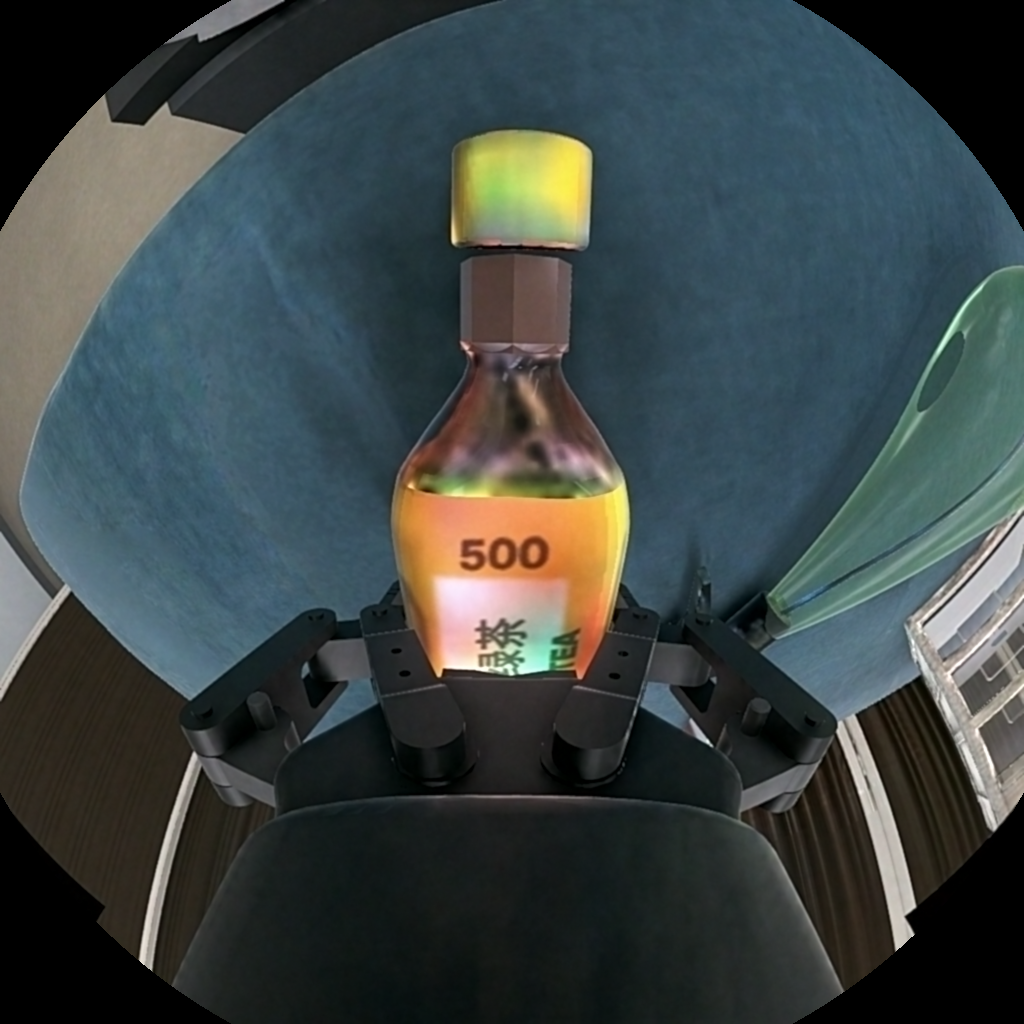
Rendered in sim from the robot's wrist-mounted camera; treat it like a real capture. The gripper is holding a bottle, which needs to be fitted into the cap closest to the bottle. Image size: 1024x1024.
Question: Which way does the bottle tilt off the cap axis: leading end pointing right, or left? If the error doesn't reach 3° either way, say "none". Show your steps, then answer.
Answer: Leading end at [516, 262]
50 mm back along its center line: [512, 448]
If it were straight, that would be at [511, 438]
The difference has a component of 0.9 px right
At about 3.53 px/mm, that's 0.9 / 3.53 = 0.3 mm
Its back end leans asin(0.3 / 50) = 0° that way
Answer: none
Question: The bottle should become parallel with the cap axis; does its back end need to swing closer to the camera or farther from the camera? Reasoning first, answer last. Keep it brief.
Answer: If it were straight, the bottle would be seen about 90° from end-on
It's seen about 82° from end-on
Its back end leans 90 - 82 = 8° closer to the camera, so its leading end points farther from the camera
Answer: Farther
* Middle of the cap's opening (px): [519, 247]
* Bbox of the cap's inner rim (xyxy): [460, 244, 579, 250]
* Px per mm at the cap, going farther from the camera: 0.1
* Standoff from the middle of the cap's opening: 4.0 mm
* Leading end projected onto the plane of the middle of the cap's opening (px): [516, 247]
